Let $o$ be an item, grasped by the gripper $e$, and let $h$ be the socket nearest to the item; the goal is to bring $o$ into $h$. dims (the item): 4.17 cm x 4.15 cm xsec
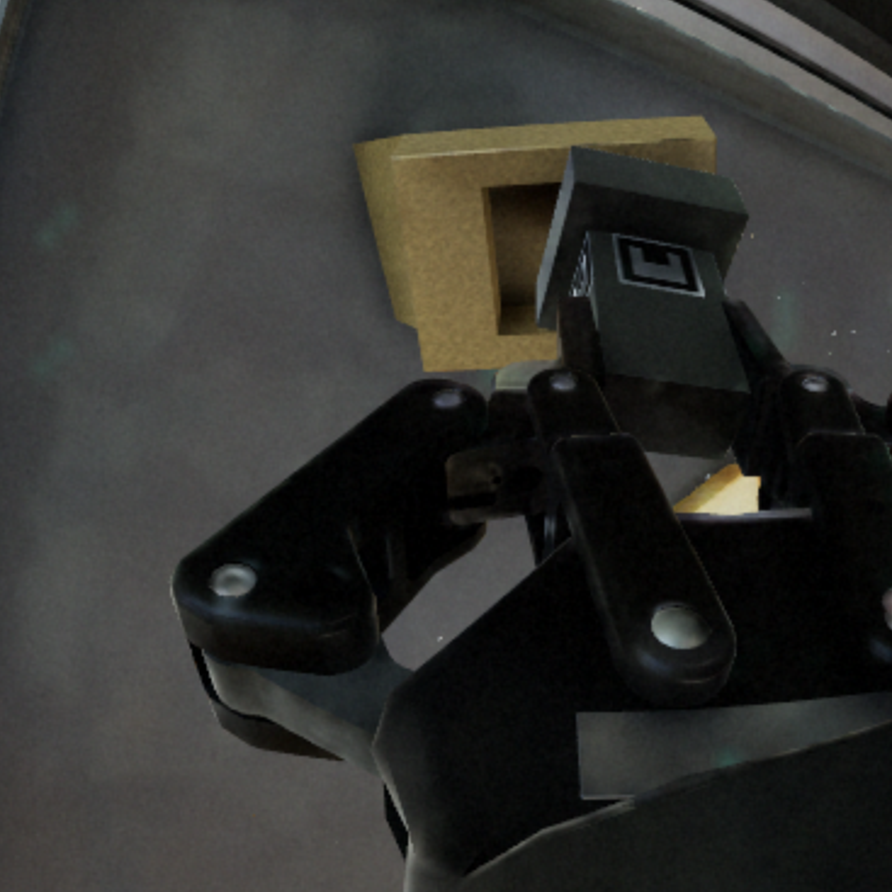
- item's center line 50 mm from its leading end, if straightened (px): (654, 331)
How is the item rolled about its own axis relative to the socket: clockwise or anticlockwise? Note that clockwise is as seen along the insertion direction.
clockwise
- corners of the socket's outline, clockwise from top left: (480, 187), (653, 176), (655, 327), (497, 336)
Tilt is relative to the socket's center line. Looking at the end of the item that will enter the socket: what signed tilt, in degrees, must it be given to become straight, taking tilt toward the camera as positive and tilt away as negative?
-8.4°
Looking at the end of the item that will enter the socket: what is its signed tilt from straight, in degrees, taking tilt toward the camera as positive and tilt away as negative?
8.4°
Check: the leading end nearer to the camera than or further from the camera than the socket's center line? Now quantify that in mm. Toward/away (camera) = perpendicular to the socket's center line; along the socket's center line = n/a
nearer, 8.8 mm
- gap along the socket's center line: 6.6 mm
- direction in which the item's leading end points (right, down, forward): [0.02, -0.56, 0.83]
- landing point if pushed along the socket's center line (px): (629, 222)
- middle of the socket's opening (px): (572, 260)
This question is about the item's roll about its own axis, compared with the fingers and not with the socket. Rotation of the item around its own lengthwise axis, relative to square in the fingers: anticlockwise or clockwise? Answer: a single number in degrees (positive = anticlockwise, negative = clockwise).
-9.7
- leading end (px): (632, 232)
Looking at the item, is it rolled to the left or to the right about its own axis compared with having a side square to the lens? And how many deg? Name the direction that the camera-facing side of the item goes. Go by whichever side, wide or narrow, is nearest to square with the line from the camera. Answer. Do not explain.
right, 25.2°
